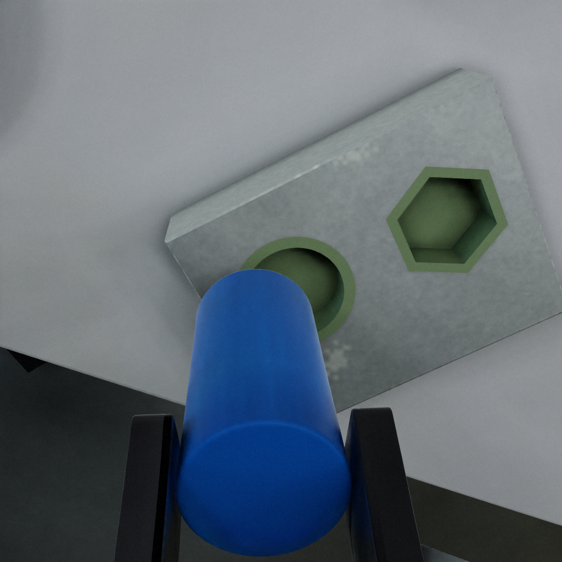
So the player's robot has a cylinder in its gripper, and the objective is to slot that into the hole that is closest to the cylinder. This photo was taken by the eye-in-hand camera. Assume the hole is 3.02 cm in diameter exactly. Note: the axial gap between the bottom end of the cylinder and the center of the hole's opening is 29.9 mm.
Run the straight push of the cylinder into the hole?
Not yet. Shift the cylinder 11.9 mm to the right and 8.6 mm away from the viewer. Then push it straight in.

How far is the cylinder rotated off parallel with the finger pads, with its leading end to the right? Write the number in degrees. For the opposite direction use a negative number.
0.0
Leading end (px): [254, 321]
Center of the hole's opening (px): [294, 294]
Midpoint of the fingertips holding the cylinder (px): [261, 436]
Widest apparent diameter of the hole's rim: 100 px
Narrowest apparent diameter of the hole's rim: 89 px
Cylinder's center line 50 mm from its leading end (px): [260, 454]
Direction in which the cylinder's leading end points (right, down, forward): [-0.06, -0.42, 0.91]
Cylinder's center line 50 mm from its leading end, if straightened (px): [264, 450]
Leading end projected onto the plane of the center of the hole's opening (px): [251, 274]
